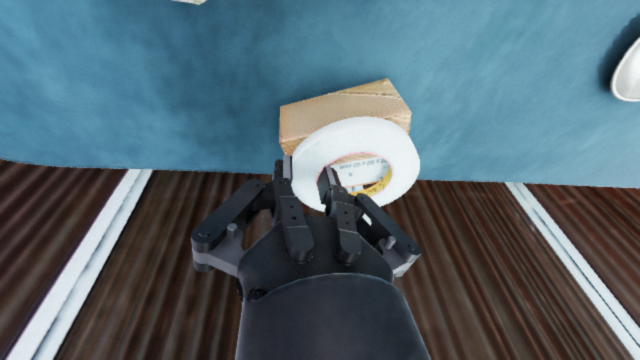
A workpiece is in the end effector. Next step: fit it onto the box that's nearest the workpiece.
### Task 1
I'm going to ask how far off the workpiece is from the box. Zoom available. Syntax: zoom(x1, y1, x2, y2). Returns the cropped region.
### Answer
zoom(240, 50, 460, 270)
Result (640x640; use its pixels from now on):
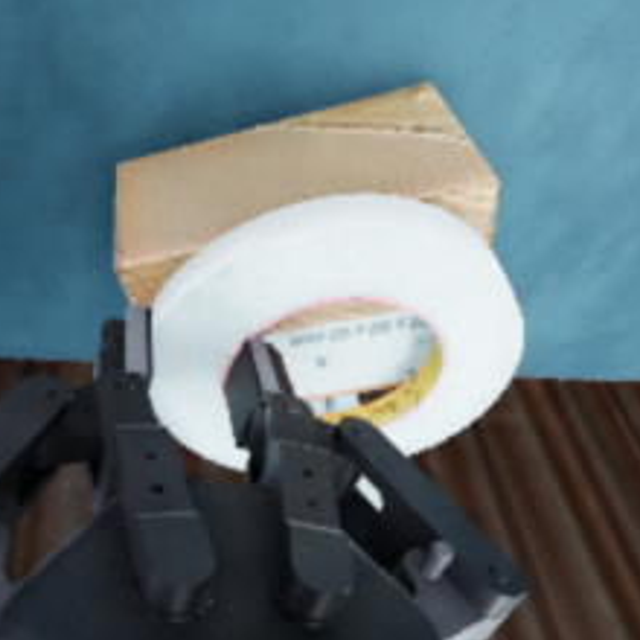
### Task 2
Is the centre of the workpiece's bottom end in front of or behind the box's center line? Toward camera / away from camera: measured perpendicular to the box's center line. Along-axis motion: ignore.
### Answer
Behind
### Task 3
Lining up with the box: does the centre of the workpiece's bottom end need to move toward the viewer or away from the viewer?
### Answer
Toward
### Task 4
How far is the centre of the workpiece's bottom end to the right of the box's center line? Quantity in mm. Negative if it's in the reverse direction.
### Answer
1.4
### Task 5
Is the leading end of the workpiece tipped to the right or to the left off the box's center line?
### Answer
Right
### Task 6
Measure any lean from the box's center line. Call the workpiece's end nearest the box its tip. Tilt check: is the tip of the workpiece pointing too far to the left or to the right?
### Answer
right
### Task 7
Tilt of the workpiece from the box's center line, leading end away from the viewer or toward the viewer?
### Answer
Toward
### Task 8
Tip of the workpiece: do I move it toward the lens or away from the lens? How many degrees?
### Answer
Away from the lens, 2°
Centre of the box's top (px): [316, 326]
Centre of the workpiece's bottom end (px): [325, 351]
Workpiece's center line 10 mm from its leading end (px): [329, 375]
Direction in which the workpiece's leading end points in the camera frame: [-0.04, -0.79, 0.61]
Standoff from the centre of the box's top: 6.4 mm
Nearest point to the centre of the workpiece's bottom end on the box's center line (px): [318, 340]
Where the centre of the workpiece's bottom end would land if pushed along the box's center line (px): [322, 337]
